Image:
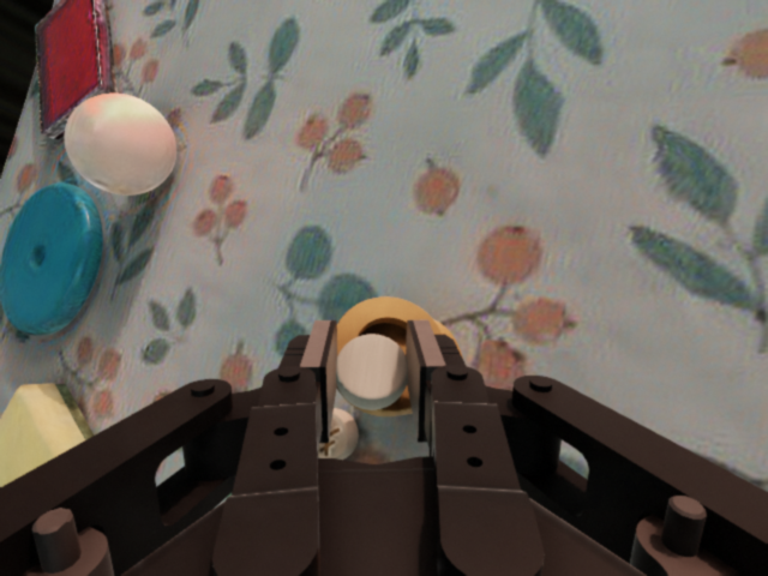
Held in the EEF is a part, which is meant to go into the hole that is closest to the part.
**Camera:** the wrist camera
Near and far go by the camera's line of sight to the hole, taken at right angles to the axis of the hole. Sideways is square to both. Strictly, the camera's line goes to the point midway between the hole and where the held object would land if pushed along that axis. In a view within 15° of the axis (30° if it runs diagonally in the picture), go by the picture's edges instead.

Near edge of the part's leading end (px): (354, 406)
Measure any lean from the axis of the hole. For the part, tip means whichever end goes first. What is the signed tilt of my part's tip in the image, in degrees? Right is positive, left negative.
11°
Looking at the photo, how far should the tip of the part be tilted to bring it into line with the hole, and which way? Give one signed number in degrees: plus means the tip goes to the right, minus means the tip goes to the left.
-11°
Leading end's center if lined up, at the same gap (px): (392, 347)
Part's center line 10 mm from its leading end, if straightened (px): (376, 369)
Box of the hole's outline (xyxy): [354, 317, 424, 386]
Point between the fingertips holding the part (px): (372, 356)
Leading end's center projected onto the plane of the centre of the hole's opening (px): (370, 380)
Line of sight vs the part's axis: 22°
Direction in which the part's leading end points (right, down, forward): [-0.02, 0.54, 0.84]
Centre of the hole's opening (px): (389, 350)
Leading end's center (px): (372, 377)
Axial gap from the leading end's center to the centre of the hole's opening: 5 mm
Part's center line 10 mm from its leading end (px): (371, 365)
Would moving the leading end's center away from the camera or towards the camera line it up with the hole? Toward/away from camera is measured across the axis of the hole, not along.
Away
